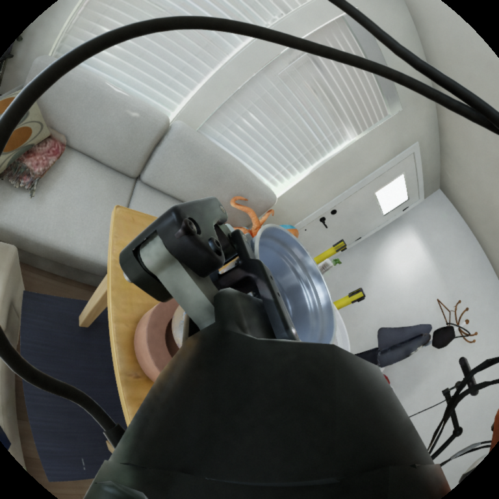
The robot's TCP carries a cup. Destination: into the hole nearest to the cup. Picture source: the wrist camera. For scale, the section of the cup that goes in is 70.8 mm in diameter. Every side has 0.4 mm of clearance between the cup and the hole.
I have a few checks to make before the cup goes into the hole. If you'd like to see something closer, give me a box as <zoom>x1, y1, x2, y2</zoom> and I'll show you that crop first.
<zoom>90, 160, 380, 450</zoom>
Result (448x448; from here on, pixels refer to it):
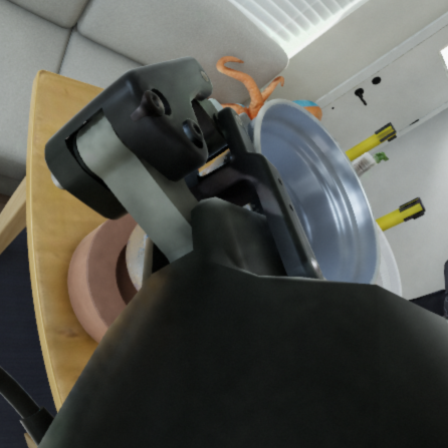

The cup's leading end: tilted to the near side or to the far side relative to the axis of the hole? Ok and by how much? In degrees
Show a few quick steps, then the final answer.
If it were straight, the cup would be seen about 39° from end-on
It's seen about 38° from end-on
Its back end leans 39 - 38 = 1° to the near side, so its leading end points to the far side
Answer: Far side, 1°

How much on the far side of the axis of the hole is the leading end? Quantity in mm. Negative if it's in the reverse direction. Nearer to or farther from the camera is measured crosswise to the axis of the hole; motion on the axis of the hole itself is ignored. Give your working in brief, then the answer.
Leading end at x=168, y=263, hole at x=158, y=279
Gap along the axis ≈ 30.6 mm
Pushed straight in, it lands at x=145, y=273
Its miss has a component of 10.4 px to the near side
Scale that way ≈ 1.09 px/mm
Offset = 10.4 / 1.09 = 9.5 mm
Answer: -9.5

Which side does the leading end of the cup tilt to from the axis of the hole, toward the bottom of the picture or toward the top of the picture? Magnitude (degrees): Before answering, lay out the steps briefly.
Leading end at x=168, y=263
50 mm back along its center line: x=219, y=242
If it were straight, that would be at x=219, y=240
The difference has a component of 1.7 px toward the bottom of the picture
At about 1.77 px/mm, that's 1.7 / 1.77 = 1.0 mm
Its back end leans asin(1.0 / 50) = 1° that way, so its leading end points toward the top of the picture
Answer: Up, 1°
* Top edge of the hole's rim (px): x=140, y=235
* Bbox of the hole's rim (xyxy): [115, 234, 196, 326]
